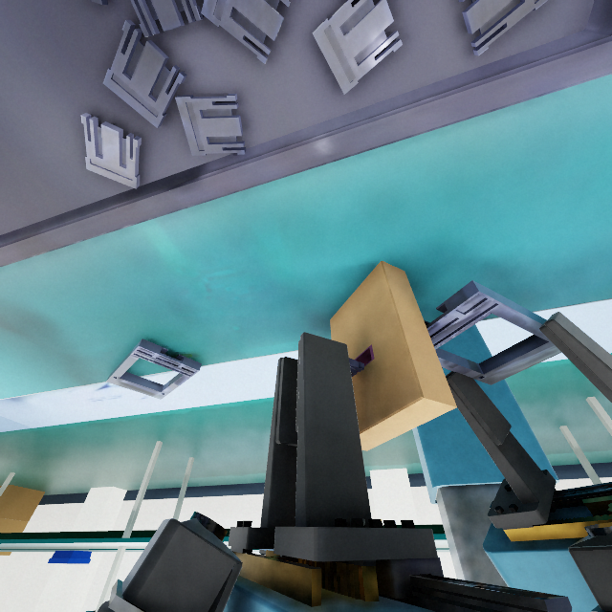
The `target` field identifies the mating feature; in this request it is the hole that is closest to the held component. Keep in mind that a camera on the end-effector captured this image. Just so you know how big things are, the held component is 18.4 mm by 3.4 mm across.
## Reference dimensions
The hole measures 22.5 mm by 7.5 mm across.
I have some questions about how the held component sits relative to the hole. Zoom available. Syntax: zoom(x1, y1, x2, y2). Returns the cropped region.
zoom(290, 310, 400, 420)
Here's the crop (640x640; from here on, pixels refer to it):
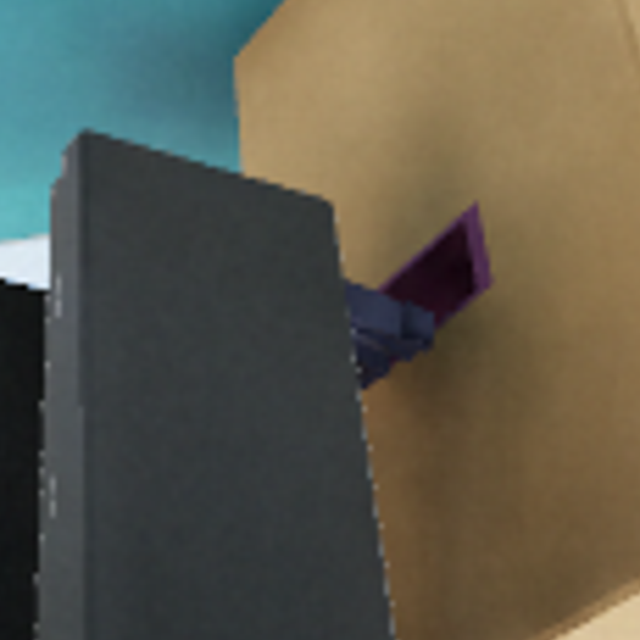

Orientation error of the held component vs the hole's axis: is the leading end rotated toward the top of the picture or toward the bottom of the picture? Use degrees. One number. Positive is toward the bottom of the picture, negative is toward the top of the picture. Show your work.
Leading end at (372, 368)
10 mm back along its center line: (279, 327)
If it were straight, that would be at (278, 340)
The difference has a component of 12.5 px toward the top of the picture
At about 11.38 px/mm, that's 12.5 / 11.38 = 1.1 mm
Its back end leans asin(1.1 / 10) = 6° that way, so its leading end points toward the bottom of the picture
So: 6

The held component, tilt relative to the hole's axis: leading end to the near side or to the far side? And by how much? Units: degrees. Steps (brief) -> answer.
If it were straight, the held component would be seen about 58° from end-on
It's seen about 62° from end-on
Its back end leans 62 - 58 = 4° to the far side, so its leading end points to the near side
So: Near side, 4°

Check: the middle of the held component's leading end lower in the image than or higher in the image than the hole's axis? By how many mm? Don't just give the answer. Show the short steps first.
Leading end at (372, 368), hole at (398, 315)
Gap along the axis ≈ 2.5 mm
Pushed straight in, it lands at (395, 374)
Its miss has a component of 58.0 px toward the bottom of the picture
Scale that way ≈ 10.97 px/mm
Offset = 58.0 / 10.97 = 5.3 mm
So: Lower, 5.3 mm

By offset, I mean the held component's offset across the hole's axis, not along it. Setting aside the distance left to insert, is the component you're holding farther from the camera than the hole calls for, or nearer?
Nearer

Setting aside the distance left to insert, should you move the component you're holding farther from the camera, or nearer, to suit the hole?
Farther

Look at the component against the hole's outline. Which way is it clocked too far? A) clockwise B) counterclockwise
A

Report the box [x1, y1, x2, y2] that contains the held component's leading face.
[315, 313, 434, 419]

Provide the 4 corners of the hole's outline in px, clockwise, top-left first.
(328, 337), (464, 219), (477, 289), (336, 405)

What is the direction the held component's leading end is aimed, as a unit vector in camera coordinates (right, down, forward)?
[0.87, 0.42, 0.25]

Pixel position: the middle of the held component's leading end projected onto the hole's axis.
(375, 308)
